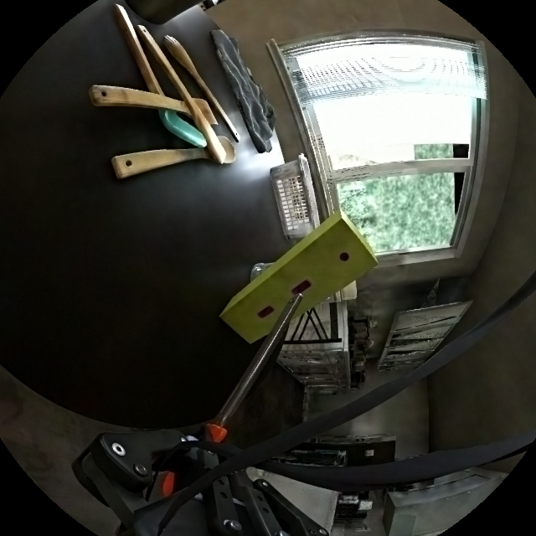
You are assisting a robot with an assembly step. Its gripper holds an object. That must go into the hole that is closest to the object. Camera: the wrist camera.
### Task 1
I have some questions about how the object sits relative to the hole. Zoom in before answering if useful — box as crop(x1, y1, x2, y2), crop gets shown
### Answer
crop(240, 260, 340, 360)
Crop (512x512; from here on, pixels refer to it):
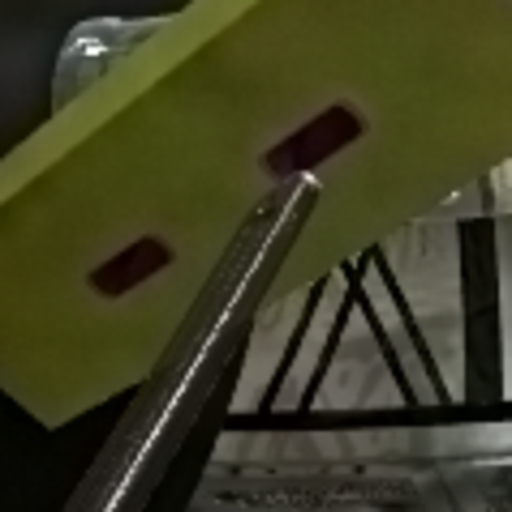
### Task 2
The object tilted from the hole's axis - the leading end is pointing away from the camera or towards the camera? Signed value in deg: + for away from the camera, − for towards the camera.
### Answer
-6
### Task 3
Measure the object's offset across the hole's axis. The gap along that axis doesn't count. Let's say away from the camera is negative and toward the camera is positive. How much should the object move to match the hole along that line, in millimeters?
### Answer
+7.0 mm
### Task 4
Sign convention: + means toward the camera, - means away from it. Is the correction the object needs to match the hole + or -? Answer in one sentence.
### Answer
The correction is +.
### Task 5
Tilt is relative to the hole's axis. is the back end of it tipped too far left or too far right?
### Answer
left
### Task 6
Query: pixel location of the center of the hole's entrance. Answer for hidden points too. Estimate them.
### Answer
[312, 144]
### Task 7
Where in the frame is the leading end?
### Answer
[293, 186]
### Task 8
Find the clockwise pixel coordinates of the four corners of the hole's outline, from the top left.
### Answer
[259, 157], [339, 101], [367, 129], [286, 184]
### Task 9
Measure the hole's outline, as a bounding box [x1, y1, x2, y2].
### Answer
[259, 101, 367, 184]
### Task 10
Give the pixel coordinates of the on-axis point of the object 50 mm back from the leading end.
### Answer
[209, 327]
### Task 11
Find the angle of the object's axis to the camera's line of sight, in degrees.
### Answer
42°
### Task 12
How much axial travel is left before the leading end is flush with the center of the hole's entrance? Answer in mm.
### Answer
9.3 mm
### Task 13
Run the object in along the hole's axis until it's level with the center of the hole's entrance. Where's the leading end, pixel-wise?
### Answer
[299, 165]
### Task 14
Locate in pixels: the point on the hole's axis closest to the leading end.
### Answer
[307, 164]
